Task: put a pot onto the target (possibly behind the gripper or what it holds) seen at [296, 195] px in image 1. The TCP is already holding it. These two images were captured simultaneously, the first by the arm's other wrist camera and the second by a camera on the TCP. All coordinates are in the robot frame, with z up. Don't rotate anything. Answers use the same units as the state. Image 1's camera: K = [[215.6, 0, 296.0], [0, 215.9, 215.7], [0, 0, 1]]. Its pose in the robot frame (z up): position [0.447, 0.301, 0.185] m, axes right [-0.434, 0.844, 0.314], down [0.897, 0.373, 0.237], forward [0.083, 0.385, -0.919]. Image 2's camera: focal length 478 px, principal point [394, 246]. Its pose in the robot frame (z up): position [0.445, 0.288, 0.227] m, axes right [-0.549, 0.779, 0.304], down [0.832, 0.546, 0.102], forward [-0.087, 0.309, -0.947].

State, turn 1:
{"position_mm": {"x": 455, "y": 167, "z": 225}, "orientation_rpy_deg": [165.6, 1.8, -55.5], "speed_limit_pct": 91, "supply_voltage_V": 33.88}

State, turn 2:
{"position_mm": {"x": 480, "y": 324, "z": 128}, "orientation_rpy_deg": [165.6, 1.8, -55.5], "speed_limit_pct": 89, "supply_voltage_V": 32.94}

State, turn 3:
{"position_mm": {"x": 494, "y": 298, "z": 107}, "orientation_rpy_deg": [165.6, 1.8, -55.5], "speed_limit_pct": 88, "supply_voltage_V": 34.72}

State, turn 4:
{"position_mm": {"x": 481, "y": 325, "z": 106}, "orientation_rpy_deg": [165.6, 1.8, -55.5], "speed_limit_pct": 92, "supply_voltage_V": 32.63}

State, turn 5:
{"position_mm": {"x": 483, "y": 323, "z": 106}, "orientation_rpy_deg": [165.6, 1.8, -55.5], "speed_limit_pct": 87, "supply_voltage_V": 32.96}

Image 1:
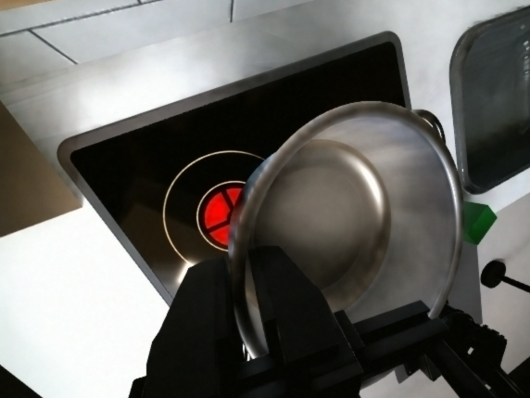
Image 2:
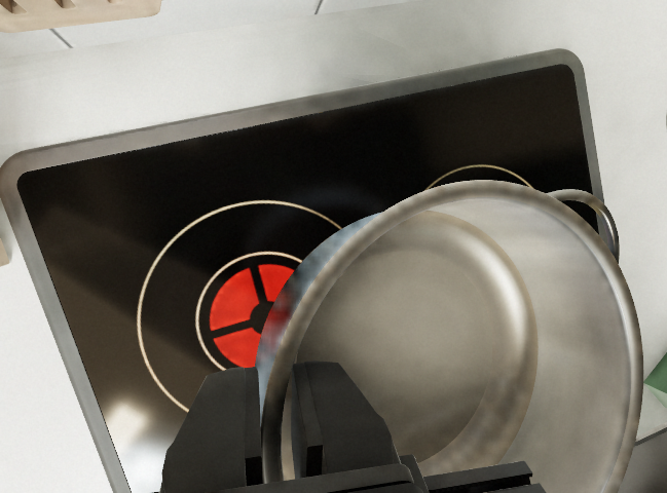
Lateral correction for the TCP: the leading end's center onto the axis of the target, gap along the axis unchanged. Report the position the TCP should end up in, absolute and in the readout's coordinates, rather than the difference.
{"x": 467, "y": 324, "z": 106}

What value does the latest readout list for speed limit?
87%
